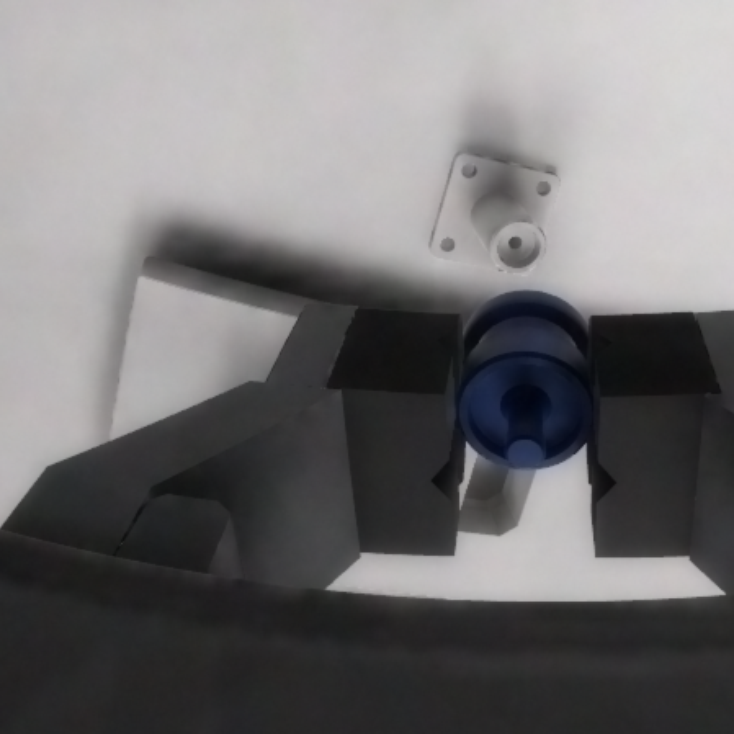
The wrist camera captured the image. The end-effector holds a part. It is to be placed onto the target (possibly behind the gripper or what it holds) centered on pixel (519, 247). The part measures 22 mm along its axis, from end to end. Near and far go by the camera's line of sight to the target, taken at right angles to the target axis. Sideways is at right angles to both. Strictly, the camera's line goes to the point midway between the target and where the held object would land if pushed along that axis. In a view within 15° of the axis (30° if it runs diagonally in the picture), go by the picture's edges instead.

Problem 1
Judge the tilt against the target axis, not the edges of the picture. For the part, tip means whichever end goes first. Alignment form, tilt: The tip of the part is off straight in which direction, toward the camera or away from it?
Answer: The tip is off straight by 9° away from the camera.
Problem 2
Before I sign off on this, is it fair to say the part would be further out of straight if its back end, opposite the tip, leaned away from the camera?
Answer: No
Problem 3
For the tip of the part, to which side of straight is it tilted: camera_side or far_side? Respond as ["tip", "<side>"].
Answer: ["tip", "far_side"]
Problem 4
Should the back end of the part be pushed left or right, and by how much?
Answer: Right, 12°
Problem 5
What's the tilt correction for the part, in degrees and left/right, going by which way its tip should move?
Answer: 12° left
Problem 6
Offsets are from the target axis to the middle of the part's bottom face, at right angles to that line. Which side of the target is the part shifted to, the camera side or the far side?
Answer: The camera side, 3.8 mm.
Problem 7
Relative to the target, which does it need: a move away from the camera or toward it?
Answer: away
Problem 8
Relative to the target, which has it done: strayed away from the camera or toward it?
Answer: toward
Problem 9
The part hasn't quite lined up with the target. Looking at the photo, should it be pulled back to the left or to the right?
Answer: It should be pulled back to the right.
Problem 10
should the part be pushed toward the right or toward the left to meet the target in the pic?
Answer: toward the right
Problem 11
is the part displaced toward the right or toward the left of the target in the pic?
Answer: toward the left
